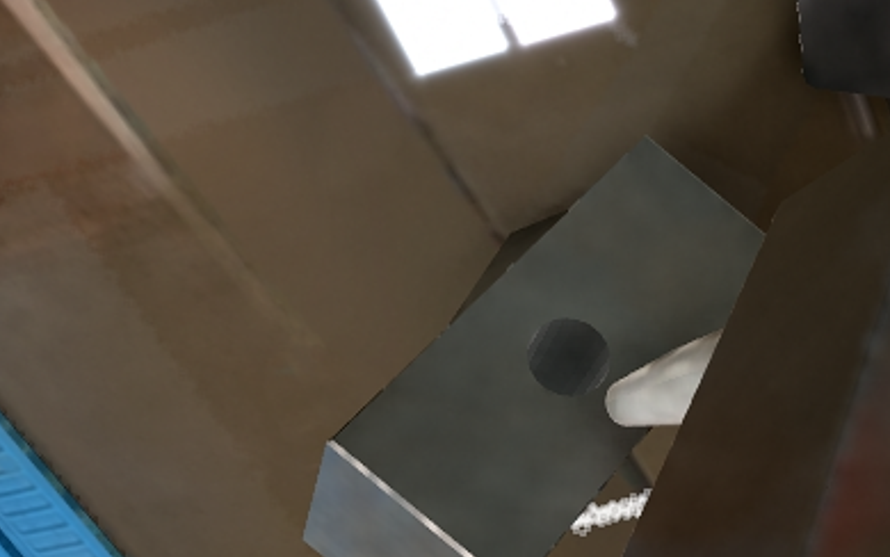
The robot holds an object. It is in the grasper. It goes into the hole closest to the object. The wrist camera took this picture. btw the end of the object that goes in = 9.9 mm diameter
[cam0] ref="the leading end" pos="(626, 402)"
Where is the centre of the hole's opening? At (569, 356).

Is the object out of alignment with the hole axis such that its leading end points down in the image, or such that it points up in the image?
Up
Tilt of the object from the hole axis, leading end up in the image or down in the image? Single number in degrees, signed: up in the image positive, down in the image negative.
10.0
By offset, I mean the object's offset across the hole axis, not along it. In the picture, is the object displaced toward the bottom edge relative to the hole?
Yes
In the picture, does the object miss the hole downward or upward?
It misses downward in the picture.
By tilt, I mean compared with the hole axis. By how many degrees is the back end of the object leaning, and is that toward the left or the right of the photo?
14.2°, toward the right.
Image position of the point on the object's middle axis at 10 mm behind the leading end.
(665, 391)
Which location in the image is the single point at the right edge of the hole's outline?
(610, 363)
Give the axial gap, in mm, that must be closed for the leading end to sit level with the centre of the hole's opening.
2.2 mm
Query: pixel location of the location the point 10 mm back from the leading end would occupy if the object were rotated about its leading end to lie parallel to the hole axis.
(648, 374)
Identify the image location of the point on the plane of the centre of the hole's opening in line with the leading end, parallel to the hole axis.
(621, 408)
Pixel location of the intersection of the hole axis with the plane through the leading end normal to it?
(573, 350)
